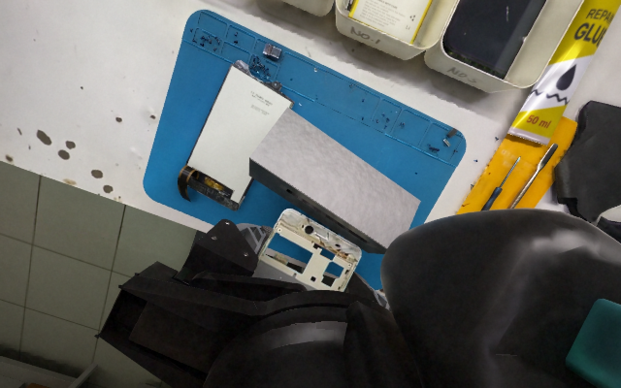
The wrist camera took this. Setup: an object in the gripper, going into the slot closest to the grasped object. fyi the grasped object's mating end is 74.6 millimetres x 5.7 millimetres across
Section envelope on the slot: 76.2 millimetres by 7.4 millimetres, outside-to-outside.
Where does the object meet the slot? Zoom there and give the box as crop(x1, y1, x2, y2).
crop(240, 130, 410, 300)
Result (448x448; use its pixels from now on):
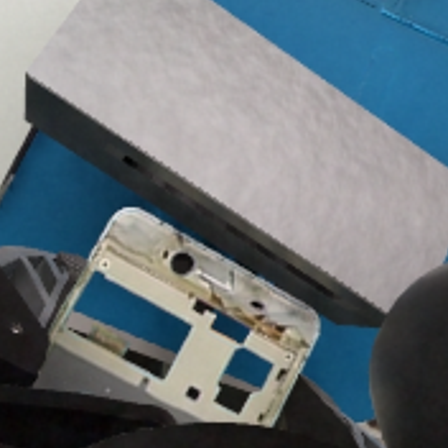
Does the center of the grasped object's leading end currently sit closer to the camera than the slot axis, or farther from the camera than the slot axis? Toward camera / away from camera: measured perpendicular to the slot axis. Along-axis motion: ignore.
farther
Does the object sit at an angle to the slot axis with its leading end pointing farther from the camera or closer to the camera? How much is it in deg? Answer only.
closer, 9°
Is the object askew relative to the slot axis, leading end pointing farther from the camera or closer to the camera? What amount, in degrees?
closer, 9°
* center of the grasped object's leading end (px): (226, 258)
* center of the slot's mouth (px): (233, 230)
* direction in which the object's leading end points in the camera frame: [0.49, -0.86, 0.16]
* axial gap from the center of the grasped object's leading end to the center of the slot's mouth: 4.8 mm
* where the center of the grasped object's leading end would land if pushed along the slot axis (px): (233, 245)
